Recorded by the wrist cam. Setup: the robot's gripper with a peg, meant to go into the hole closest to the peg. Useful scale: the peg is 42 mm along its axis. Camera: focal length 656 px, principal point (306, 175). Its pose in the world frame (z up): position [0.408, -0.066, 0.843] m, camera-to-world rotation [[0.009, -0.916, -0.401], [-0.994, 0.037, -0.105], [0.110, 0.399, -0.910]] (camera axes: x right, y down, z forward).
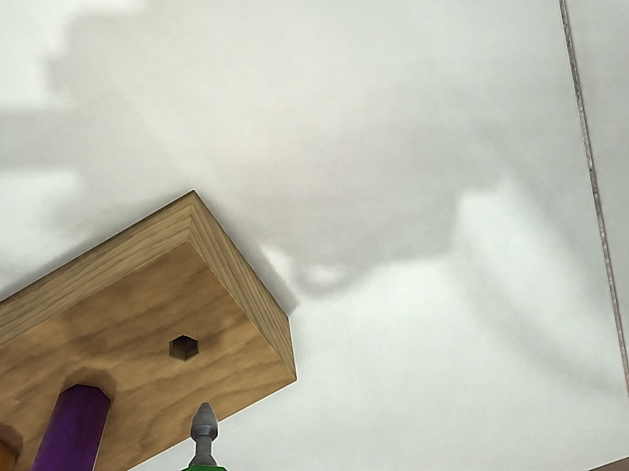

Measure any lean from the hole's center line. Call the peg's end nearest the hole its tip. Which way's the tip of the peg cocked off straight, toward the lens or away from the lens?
Toward

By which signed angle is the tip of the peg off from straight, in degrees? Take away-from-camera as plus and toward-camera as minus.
-6°

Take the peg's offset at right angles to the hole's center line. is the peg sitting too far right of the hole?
yes

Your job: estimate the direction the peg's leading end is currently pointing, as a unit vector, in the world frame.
[0.11, -0.01, -0.99]

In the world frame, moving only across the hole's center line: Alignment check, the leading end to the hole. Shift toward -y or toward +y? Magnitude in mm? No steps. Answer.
5.9 mm +y

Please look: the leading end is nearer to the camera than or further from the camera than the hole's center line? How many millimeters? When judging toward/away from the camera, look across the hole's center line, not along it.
8.7 mm nearer

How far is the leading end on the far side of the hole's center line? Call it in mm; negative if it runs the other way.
-8.7

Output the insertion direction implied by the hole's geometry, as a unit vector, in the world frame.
[0.00, 0.00, -1.00]

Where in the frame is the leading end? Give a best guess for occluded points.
(205, 404)

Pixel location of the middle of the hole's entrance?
(183, 348)

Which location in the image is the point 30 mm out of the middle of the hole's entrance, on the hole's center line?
(173, 458)

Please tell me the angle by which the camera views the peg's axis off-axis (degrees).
49

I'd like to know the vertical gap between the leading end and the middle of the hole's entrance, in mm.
26.1

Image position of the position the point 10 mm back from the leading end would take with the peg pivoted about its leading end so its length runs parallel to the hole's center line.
(203, 448)

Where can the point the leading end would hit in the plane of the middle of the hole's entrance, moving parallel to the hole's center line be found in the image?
(209, 316)

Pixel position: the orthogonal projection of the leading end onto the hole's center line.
(174, 441)

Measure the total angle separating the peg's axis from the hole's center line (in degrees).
6
